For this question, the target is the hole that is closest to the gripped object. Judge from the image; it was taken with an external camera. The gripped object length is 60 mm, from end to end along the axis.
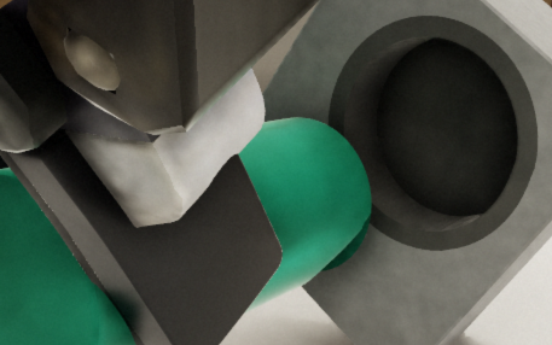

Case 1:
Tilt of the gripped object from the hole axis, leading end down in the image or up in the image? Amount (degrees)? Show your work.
Leading end at (306,195)
50 mm back along its center line: (81,269)
If it were straight, that would be at (78,274)
The difference has a component of 4.7 px up in the image
At about 7.33 px/mm, that's 4.7 / 7.33 = 0.6 mm
Its back end leans asin(0.6 / 50) = 1° that way, so its leading end points down in the image
Final answer: 1 deg down
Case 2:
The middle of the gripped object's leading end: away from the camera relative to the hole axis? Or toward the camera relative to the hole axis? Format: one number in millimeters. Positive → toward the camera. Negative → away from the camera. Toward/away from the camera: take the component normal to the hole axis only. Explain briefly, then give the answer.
Leading end at (306,195), hole at (425,136)
Gap along the axis ≈ 5.5 mm
Pushed straight in, it lands at (323,190)
Its miss has a component of 114.1 px away from the camera
Scale that way ≈ 4.27 px/mm
Offset = 114.1 / 4.27 = 26.7 mm
Final answer: -26.7
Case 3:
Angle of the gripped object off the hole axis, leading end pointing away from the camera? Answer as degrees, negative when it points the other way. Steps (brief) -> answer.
If it were straight, the gripped object would be seen about 40° from end-on
It's seen about 39° from end-on
Its back end leans 40 - 39 = 1° toward the camera, so its leading end points away from the camera
Final answer: +1
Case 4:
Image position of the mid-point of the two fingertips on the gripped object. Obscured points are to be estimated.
(127,290)
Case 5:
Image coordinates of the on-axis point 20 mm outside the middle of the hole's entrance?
(366,154)
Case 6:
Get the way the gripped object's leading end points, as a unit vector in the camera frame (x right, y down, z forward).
[0.42, -0.15, 0.89]
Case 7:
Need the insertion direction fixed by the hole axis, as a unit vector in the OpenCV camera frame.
[0.43, -0.17, 0.89]
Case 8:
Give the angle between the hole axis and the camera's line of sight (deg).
30
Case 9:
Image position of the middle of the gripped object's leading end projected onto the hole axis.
(411,140)
